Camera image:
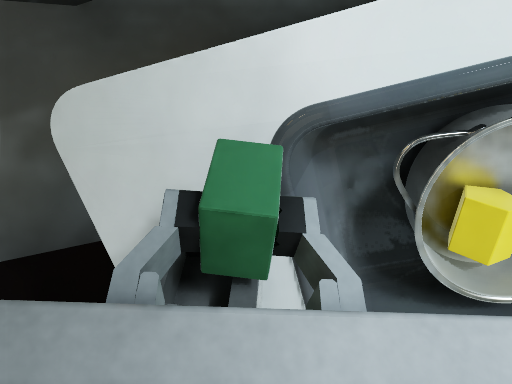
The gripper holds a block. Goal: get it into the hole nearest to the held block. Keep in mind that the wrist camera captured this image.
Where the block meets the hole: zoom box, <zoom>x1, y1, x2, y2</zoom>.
<zoom>60, 90, 350, 380</zoom>
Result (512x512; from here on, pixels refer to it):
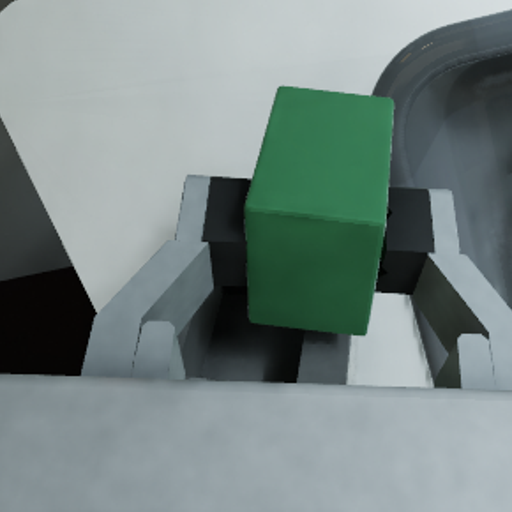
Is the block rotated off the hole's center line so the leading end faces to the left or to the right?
left
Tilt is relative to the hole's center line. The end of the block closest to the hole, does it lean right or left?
It leans left.
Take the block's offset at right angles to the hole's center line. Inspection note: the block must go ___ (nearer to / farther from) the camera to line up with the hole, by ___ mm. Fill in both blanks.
Nearer to, 1.3 mm
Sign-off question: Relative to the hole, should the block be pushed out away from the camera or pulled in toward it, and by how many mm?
In toward the camera, 1.3 mm
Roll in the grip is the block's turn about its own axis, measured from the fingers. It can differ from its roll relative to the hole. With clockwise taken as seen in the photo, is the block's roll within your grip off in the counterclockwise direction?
No
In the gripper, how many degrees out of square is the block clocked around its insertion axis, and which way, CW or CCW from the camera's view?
6° CW
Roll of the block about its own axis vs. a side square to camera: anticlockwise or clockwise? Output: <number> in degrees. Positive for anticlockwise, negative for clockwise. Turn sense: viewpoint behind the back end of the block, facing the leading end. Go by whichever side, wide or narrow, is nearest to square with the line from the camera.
-4
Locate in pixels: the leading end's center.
(318, 263)
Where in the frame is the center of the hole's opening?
(251, 308)
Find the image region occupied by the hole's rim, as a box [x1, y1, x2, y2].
[174, 243, 317, 387]
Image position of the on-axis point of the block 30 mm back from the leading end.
(324, 171)
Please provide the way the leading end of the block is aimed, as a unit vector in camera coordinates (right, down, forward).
[-0.07, 0.72, 0.69]
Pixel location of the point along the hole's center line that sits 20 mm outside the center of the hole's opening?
(245, 256)
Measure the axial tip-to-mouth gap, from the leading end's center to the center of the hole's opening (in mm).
13.7 mm
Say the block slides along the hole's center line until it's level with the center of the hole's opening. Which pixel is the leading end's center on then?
(318, 298)
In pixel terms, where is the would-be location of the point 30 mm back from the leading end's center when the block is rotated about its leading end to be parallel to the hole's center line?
(316, 171)
